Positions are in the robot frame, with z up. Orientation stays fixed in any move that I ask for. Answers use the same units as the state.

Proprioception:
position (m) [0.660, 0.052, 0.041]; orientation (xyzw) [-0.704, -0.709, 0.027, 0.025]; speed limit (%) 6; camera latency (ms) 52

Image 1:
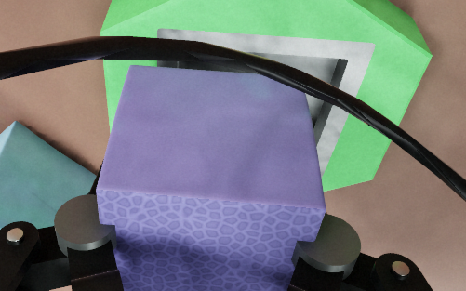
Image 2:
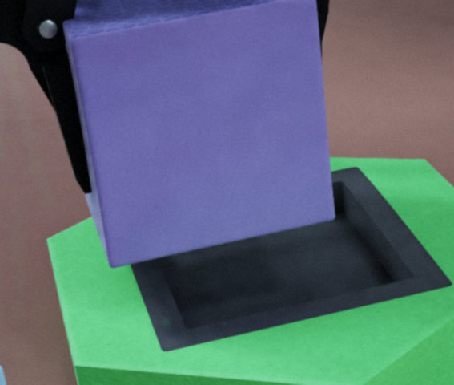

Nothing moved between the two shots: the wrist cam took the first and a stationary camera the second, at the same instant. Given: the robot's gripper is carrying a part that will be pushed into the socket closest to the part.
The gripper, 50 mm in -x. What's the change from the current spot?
[-0.050, 0.000, 0.000]
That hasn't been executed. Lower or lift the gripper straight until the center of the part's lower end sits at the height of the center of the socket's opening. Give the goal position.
[0.660, 0.052, 0.024]
